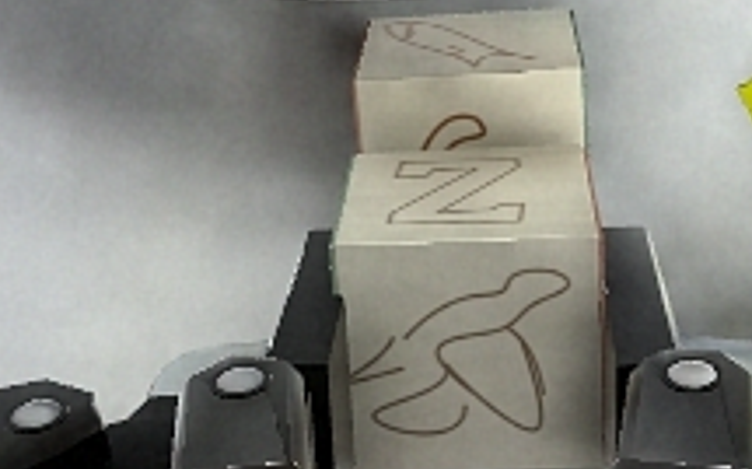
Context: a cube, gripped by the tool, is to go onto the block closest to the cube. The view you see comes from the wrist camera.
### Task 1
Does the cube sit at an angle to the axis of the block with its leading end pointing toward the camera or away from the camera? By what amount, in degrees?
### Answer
0 degrees

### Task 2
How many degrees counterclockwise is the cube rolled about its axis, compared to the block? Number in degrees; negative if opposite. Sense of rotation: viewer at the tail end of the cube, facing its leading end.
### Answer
-1

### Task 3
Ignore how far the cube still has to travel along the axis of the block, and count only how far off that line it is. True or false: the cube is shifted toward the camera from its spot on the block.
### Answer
False

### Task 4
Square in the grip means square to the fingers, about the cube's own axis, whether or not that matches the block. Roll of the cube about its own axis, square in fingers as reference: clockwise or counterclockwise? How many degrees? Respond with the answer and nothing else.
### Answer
counterclockwise, 1 degree
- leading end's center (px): x=473, y=252
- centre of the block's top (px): x=474, y=180
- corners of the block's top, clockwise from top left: x=349, y=79, x=586, y=66, x=595, y=277, x=368, y=288
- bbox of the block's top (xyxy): [349, 66, 595, 288]
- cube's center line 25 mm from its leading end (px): x=472, y=341
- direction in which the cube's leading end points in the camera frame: [0.02, -0.30, 0.95]
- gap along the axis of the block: 3 mm
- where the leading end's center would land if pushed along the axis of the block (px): x=474, y=244
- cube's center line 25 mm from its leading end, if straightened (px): x=472, y=343
